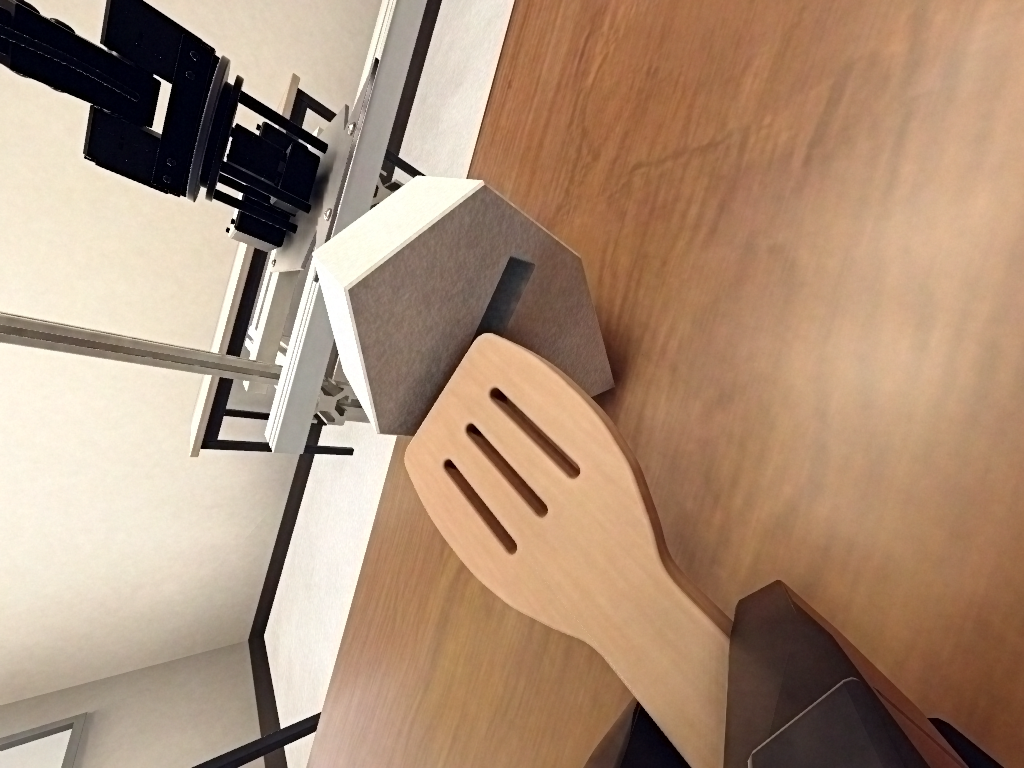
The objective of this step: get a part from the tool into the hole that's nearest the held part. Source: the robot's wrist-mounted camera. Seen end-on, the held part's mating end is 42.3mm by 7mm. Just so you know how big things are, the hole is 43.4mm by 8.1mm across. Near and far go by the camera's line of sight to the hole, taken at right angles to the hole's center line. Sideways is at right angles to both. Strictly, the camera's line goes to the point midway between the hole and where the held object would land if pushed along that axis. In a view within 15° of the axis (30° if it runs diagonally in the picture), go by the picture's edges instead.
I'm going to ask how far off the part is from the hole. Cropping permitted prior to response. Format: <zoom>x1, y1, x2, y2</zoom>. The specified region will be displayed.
<zoom>250, 140, 830, 720</zoom>
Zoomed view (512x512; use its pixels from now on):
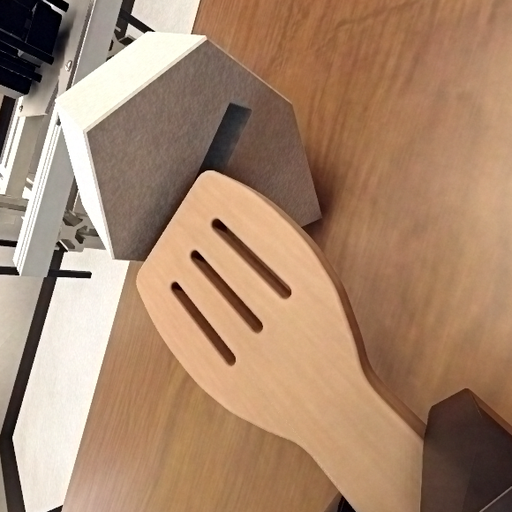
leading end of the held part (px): [175, 226]
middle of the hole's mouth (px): [208, 176]
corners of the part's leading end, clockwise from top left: [203, 166], [219, 173], [152, 276], [132, 277]
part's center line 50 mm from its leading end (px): [321, 388]
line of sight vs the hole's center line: 38°
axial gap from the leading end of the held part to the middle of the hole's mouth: 5 mm
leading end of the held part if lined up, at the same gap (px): [217, 182]
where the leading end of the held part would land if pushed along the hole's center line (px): [168, 218]

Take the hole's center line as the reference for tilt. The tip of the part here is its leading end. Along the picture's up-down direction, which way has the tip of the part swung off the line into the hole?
Upward

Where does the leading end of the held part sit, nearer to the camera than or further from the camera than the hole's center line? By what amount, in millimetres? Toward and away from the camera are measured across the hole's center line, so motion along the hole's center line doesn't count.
nearer, 1 mm

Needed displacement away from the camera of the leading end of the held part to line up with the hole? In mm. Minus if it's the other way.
1

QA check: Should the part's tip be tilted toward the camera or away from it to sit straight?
The tip should be tilted 14° away from the camera.

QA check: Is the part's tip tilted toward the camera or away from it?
The tip is tilted 14° toward the camera.

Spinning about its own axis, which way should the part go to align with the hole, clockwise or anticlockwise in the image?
It should go anticlockwise.

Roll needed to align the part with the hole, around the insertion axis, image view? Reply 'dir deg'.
ccw 4
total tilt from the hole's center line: 15°
